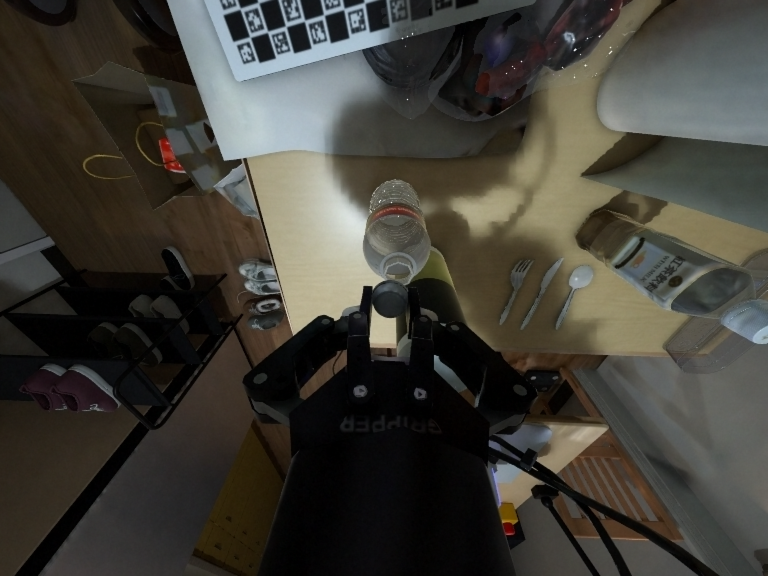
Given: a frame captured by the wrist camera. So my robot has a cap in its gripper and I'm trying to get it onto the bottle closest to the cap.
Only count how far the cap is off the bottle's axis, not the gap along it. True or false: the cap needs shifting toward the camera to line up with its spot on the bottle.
True
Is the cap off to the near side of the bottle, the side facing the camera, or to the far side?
far
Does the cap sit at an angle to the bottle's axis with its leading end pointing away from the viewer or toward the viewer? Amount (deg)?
away, 5 degrees
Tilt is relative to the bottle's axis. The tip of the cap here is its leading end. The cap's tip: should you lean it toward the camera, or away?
toward
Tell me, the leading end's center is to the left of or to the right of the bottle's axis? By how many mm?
left, 6.6 mm
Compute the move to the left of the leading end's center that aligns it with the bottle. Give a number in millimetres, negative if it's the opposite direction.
-6.6
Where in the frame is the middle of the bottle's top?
[398, 275]
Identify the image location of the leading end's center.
[390, 296]
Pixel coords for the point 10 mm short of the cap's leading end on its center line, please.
[390, 303]
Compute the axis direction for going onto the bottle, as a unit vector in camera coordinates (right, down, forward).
[0.02, -0.58, 0.81]
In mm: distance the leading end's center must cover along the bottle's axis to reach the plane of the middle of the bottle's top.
15.4 mm
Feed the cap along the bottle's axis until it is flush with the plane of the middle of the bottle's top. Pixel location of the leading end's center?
[390, 285]
